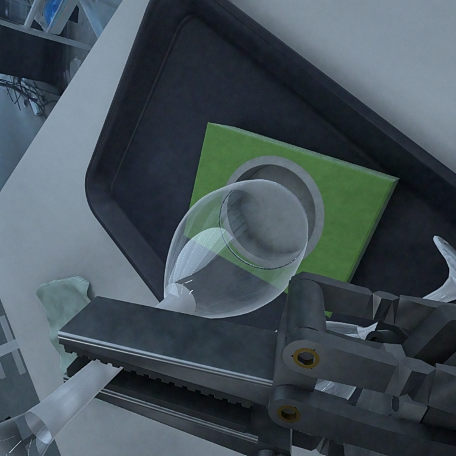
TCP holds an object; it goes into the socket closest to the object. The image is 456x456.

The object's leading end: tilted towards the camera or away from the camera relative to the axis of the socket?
away
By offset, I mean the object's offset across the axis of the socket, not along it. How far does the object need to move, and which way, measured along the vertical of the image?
8 mm toward the top
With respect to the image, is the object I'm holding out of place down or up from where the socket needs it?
down
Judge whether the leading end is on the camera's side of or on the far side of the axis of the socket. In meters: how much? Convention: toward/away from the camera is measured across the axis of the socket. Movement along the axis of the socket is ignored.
camera's side, 0.002 m
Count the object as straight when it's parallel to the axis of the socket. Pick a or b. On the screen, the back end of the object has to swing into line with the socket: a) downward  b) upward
b
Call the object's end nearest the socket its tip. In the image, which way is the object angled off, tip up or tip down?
Tip up
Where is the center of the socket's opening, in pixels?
(267, 213)
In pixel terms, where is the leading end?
(261, 226)
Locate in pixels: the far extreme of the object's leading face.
(224, 239)
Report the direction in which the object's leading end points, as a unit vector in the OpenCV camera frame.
[0.43, -0.31, 0.85]
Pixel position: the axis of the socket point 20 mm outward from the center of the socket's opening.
(255, 217)
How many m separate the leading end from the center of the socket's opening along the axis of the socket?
0.021 m
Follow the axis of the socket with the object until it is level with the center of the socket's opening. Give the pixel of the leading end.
(273, 221)
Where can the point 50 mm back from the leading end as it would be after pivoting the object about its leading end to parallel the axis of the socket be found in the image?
(224, 240)
